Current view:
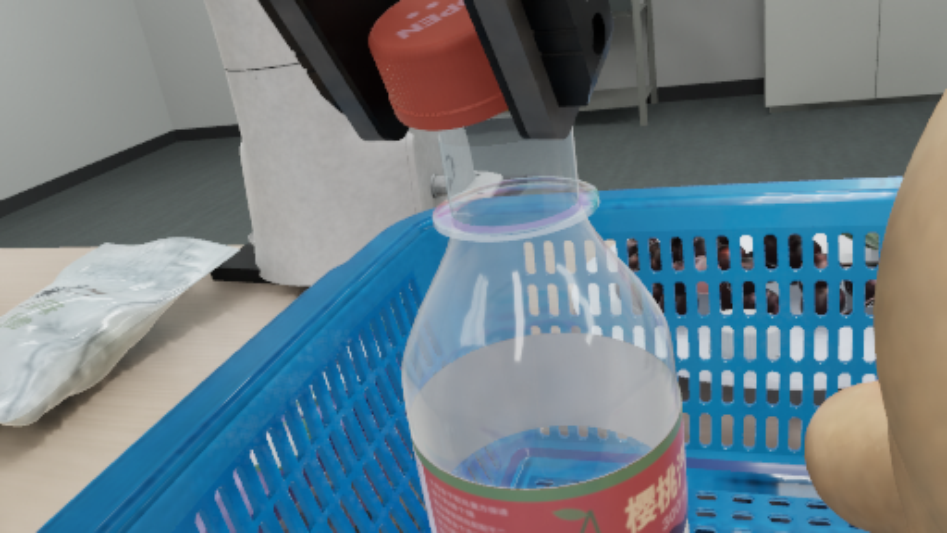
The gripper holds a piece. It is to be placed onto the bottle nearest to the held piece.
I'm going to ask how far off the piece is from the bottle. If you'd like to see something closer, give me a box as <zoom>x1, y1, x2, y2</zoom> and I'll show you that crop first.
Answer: <zoom>300, 0, 650, 350</zoom>
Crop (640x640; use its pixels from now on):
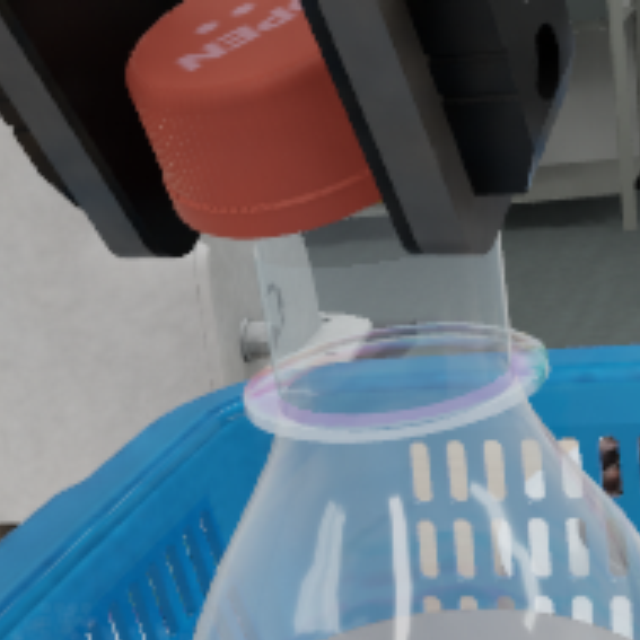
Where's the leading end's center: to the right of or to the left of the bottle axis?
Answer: left
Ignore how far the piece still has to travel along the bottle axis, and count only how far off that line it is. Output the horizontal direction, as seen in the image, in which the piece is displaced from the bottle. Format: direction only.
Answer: left
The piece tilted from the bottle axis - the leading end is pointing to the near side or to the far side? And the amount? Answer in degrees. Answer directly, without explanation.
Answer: far side, 18°
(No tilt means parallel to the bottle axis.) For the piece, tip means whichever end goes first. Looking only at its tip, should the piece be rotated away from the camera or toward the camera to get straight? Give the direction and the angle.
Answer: Toward the camera, 18°
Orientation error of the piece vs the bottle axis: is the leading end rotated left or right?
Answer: right
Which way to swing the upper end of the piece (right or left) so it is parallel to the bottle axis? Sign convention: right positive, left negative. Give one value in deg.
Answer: +9
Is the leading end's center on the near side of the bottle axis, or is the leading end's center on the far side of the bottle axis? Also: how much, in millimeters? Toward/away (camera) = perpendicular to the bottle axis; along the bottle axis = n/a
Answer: far side, 2.9 mm
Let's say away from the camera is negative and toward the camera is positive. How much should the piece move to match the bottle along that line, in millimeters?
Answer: +2.9 mm
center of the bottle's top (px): (393, 370)
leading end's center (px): (309, 155)
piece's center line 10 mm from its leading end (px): (278, 65)
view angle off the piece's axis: 63°
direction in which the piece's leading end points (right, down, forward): [0.30, 0.72, 0.63]
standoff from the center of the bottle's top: 22.7 mm
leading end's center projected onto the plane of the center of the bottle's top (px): (342, 369)
